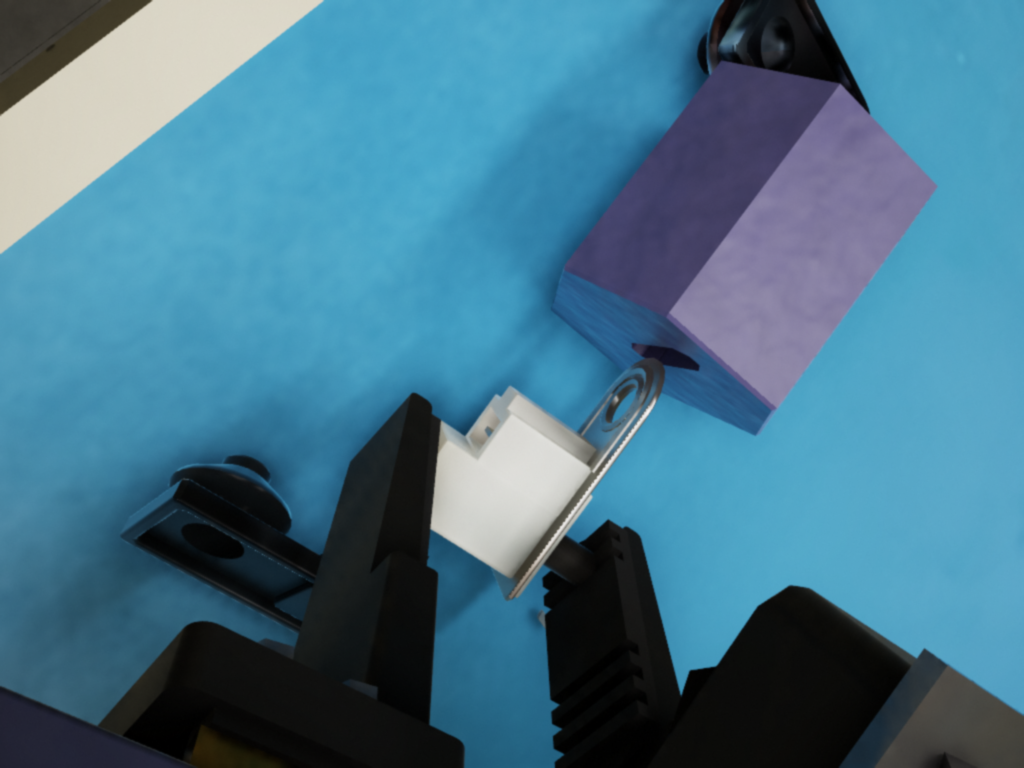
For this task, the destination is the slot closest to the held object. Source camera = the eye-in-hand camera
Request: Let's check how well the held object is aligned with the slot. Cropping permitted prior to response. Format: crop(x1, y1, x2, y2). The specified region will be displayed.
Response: crop(410, 220, 780, 590)
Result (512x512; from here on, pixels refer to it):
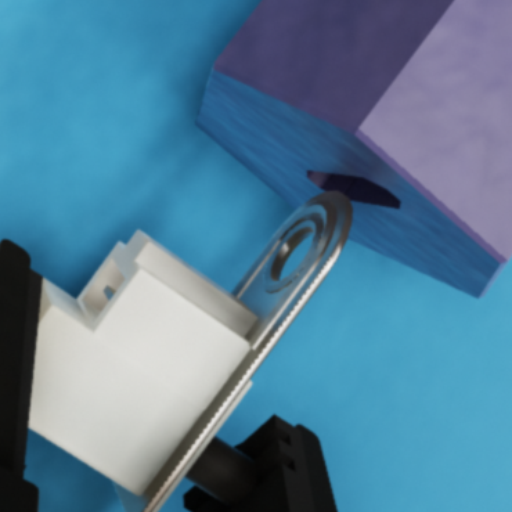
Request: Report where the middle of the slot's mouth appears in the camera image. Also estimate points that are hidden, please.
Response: (350, 188)
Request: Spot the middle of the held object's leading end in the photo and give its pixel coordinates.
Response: (343, 194)
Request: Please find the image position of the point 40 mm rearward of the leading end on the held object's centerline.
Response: (124, 489)
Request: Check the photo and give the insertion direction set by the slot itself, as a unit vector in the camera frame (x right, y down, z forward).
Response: [0.60, -0.79, 0.10]
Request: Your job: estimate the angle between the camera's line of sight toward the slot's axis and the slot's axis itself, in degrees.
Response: 77.8°
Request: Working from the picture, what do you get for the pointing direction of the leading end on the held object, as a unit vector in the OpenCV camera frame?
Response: [0.59, -0.81, -0.07]
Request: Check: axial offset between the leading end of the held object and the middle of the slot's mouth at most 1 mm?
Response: Yes
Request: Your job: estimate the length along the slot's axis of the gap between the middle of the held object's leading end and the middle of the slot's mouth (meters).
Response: 0.000 m
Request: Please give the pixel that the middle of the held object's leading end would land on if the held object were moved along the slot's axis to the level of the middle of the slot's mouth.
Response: (345, 191)
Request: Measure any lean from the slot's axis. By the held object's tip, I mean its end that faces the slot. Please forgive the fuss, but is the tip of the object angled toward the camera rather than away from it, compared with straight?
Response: Yes
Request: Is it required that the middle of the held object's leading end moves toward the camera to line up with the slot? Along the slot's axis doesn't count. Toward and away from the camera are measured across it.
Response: Yes
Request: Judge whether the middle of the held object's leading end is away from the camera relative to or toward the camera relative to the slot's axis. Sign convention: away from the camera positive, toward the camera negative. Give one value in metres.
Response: +0.003
